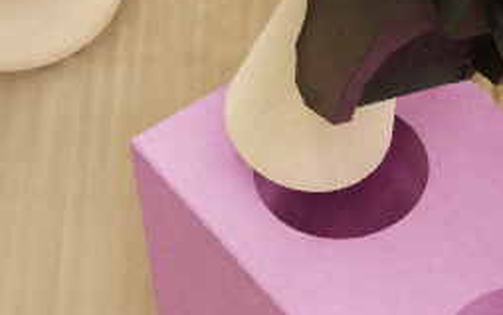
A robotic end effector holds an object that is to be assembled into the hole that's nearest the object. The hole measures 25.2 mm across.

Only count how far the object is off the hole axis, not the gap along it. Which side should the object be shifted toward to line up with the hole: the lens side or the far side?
the lens side

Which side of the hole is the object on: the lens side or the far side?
the far side

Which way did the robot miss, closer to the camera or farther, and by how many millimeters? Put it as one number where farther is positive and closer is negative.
+5.9 mm

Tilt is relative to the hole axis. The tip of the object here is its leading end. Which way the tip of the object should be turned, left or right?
It should be turned to the right.

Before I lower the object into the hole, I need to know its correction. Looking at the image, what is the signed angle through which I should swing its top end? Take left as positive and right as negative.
11.7°

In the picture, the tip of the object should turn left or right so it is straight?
right

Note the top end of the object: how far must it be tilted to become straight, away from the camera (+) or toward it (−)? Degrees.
8.4°

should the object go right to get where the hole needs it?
yes

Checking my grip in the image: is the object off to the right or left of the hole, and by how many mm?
Left, 4.3 mm
